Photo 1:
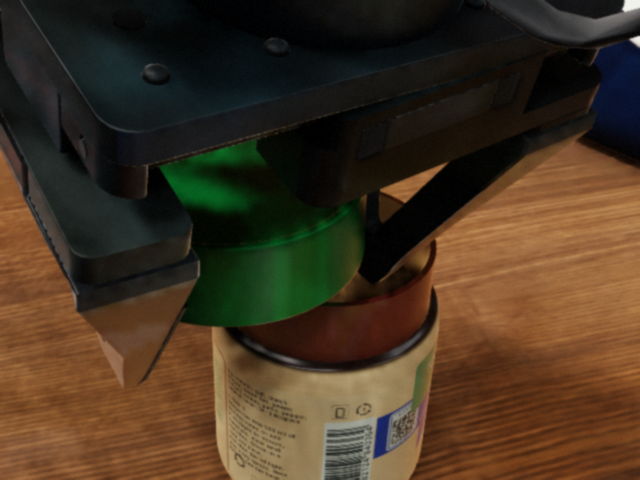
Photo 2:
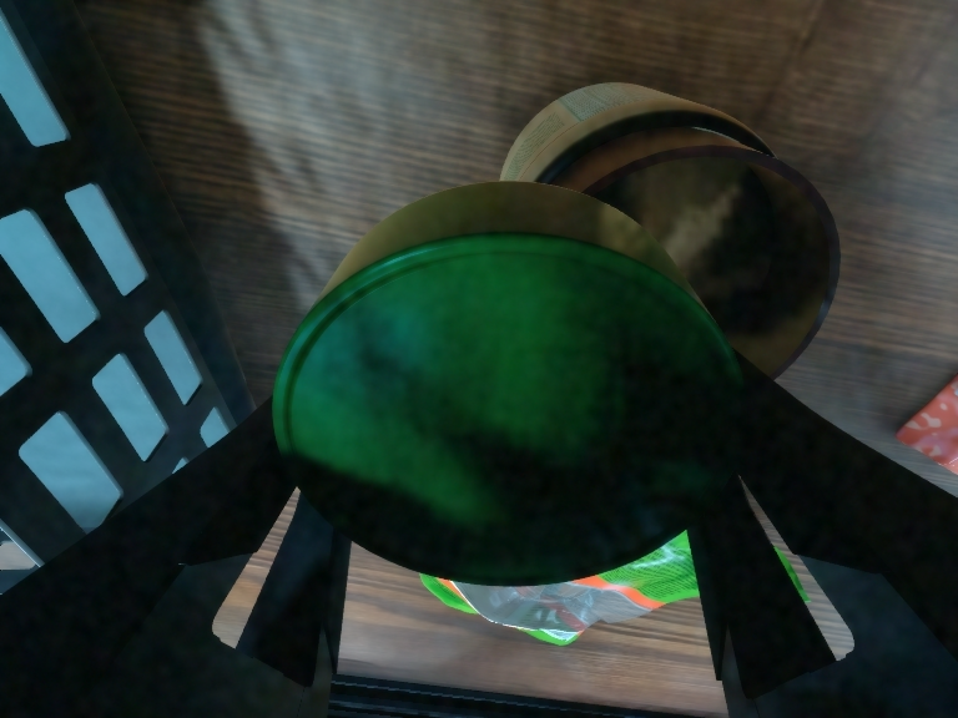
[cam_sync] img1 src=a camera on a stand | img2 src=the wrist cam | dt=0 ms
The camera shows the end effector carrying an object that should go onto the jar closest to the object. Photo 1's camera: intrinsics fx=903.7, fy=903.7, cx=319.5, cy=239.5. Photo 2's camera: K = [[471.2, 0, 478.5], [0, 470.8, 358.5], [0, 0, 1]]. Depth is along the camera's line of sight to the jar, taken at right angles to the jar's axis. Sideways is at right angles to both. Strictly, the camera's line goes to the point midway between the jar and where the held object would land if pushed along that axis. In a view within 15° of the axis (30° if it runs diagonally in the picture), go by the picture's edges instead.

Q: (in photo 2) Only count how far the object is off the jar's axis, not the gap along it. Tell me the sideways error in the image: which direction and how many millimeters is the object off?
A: Left, 32 mm
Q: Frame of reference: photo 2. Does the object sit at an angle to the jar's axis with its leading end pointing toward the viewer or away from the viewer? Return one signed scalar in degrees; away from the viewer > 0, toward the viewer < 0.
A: 0
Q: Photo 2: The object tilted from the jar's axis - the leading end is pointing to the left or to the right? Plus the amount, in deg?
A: right, 1°
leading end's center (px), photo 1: x=232, y=240
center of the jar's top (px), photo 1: x=329, y=238
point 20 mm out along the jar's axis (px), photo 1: x=332, y=175
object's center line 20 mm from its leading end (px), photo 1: x=229, y=171
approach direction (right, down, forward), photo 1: [-0.04, 0.82, 0.58]
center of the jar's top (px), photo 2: x=669, y=311
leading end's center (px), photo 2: x=503, y=372
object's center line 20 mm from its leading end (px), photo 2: x=503, y=454
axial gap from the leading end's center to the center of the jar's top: 13 mm
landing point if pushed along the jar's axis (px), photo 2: x=502, y=336
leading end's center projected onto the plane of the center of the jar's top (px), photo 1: x=233, y=280
